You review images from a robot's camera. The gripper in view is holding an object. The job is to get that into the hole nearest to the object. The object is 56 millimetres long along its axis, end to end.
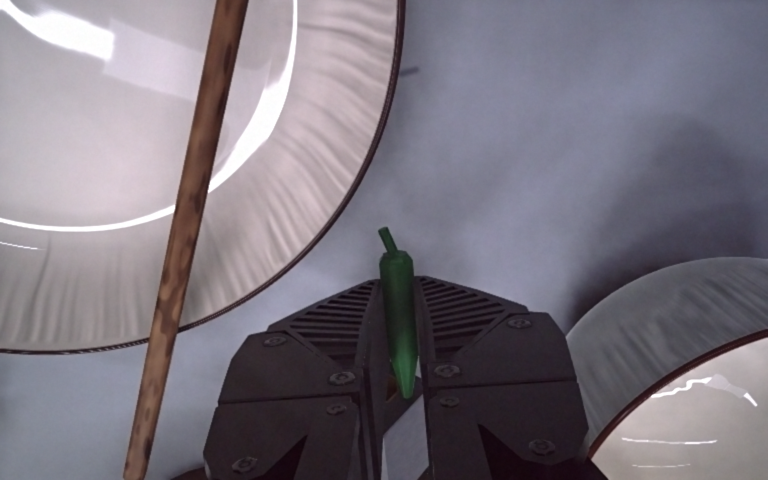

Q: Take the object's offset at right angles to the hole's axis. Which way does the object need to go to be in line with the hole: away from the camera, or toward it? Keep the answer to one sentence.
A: It needs to go away from the camera.
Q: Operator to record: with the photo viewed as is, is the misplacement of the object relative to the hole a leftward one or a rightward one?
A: Rightward
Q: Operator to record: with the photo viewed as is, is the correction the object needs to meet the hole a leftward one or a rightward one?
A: Leftward
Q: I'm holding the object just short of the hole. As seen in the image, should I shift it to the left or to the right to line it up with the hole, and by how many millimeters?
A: To the left, 9.3 mm
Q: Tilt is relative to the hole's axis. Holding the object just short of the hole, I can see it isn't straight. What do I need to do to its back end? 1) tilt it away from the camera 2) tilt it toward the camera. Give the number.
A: 2
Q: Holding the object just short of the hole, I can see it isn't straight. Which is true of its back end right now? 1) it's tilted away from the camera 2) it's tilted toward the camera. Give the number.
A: 1
